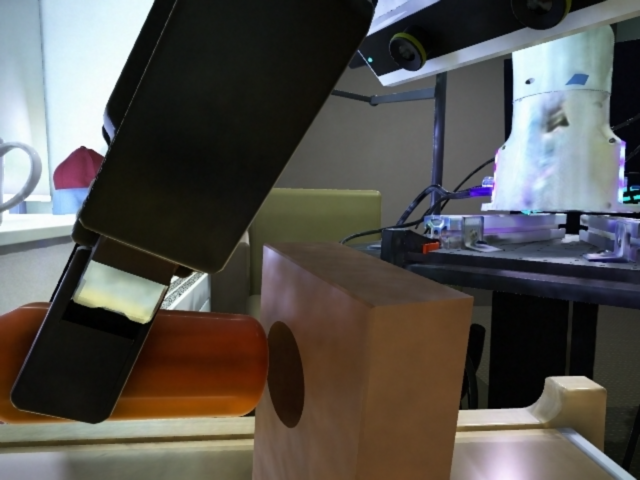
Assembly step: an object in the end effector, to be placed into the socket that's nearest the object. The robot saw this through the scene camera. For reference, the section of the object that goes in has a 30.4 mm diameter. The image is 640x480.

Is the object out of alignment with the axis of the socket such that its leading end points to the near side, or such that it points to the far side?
Far side
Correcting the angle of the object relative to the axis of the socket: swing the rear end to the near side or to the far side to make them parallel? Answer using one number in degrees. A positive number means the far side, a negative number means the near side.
3
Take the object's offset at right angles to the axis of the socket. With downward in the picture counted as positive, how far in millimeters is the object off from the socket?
-4.0 mm
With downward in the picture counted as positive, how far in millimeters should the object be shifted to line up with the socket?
+4.0 mm
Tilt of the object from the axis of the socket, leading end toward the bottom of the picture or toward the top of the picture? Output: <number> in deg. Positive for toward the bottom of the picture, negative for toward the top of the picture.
9
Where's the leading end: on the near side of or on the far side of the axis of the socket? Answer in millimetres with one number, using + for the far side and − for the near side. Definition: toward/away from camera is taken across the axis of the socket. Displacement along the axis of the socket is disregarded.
4.0
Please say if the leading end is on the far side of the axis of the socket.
Yes
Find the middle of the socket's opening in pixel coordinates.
(283, 373)
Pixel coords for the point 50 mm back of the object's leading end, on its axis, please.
(77, 359)
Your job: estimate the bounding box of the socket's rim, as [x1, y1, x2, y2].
[265, 320, 304, 427]
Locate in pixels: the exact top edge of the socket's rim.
(276, 321)
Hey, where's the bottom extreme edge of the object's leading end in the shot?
(253, 410)
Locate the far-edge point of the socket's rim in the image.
(266, 375)
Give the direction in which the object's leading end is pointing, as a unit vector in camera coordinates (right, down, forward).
[0.88, 0.15, 0.45]
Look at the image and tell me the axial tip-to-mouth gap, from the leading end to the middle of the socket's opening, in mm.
7.2 mm
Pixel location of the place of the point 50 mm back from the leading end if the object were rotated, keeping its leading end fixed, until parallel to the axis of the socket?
(75, 389)
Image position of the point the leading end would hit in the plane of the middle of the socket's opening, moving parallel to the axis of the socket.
(277, 360)
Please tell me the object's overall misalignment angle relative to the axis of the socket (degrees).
9°
